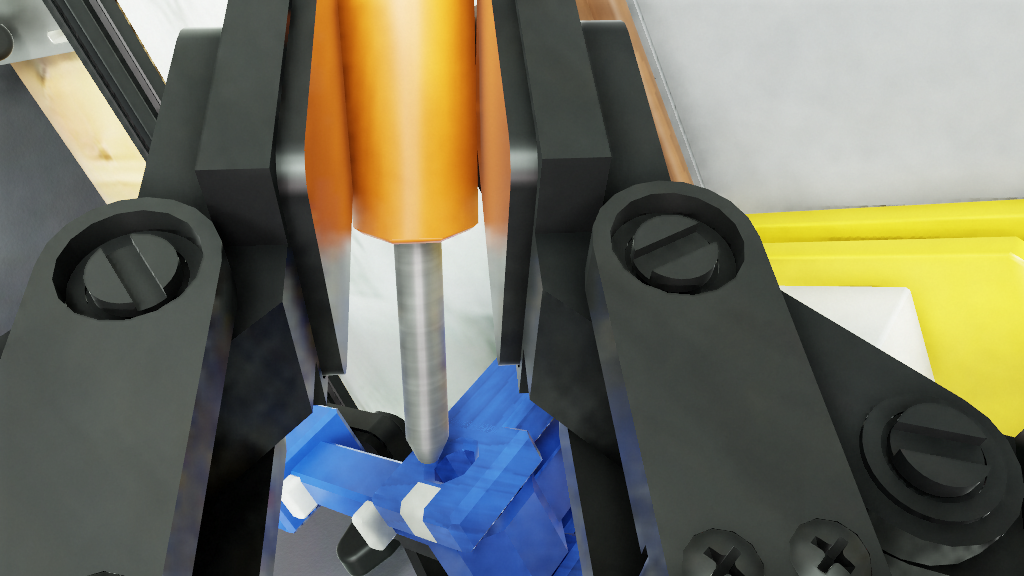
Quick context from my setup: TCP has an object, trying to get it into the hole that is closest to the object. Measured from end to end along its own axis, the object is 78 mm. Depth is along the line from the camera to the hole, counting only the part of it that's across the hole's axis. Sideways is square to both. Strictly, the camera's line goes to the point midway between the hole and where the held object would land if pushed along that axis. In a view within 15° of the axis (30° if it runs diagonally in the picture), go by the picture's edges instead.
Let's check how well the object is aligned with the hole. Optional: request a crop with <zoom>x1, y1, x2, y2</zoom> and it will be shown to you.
<zoom>260, 236, 600, 576</zoom>
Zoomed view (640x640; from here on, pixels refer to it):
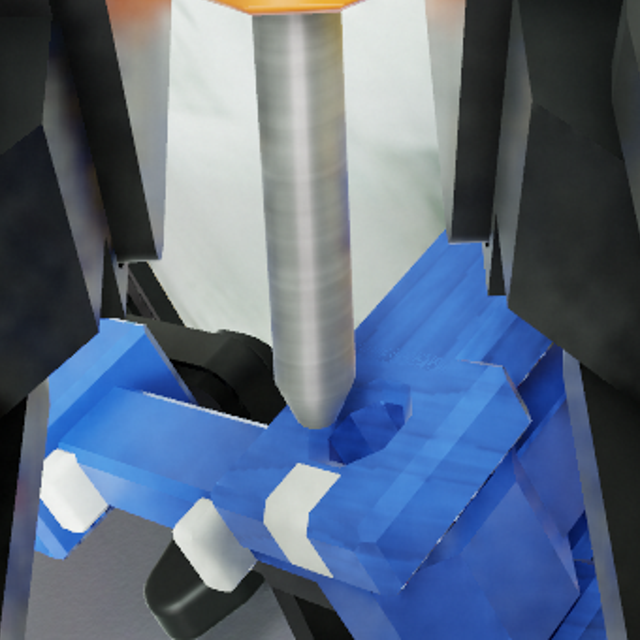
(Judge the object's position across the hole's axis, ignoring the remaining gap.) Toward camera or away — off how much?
2.0 mm toward the camera.
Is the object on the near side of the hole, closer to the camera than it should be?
Yes
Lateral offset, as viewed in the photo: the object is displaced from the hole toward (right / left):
Left
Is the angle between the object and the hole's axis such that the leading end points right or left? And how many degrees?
left, 23.3 degrees
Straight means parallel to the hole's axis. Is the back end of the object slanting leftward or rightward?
It slants rightward.
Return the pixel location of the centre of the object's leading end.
(317, 419)
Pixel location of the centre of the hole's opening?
(359, 422)
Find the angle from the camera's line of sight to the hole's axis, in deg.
56.0 degrees
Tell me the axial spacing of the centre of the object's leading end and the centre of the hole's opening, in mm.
3.6 mm
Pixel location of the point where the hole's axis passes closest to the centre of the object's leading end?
(338, 388)
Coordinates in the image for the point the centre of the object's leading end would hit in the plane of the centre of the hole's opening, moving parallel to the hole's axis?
(338, 454)
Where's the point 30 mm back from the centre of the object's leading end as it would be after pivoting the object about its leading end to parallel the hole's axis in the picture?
(117, 98)
